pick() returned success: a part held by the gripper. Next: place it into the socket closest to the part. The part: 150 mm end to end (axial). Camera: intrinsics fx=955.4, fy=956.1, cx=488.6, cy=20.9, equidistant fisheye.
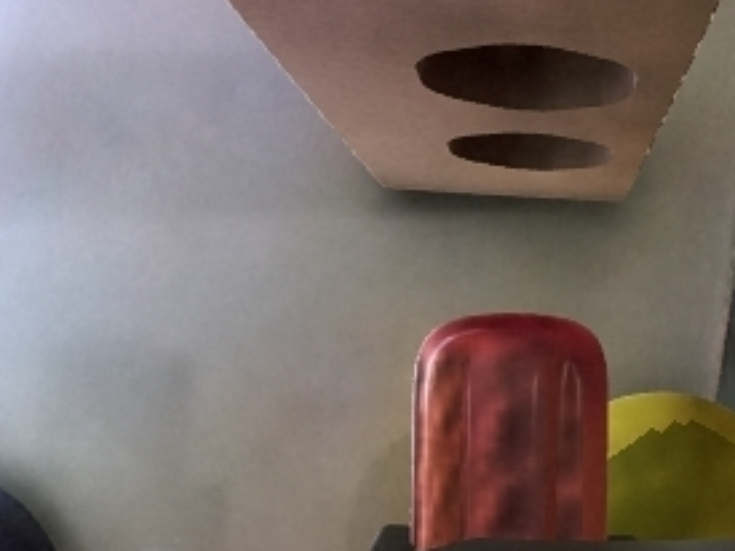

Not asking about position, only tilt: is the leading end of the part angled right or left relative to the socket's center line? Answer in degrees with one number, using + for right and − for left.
-3

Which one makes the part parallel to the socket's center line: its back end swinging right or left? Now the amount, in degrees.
3° left

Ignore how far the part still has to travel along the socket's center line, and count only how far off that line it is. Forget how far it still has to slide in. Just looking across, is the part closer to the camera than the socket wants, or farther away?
farther away

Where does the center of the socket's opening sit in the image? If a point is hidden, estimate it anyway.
(526, 81)

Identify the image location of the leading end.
(512, 313)

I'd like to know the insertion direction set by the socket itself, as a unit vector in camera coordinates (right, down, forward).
[0.07, -0.94, 0.34]

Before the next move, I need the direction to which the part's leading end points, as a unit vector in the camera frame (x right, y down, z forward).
[0.01, -0.94, 0.35]

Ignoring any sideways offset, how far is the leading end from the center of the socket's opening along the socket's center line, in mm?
34.4 mm

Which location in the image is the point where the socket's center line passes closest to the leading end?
(511, 311)

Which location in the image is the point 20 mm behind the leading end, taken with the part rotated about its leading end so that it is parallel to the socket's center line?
(503, 445)

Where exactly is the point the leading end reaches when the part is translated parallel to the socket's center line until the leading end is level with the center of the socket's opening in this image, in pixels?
(526, 92)
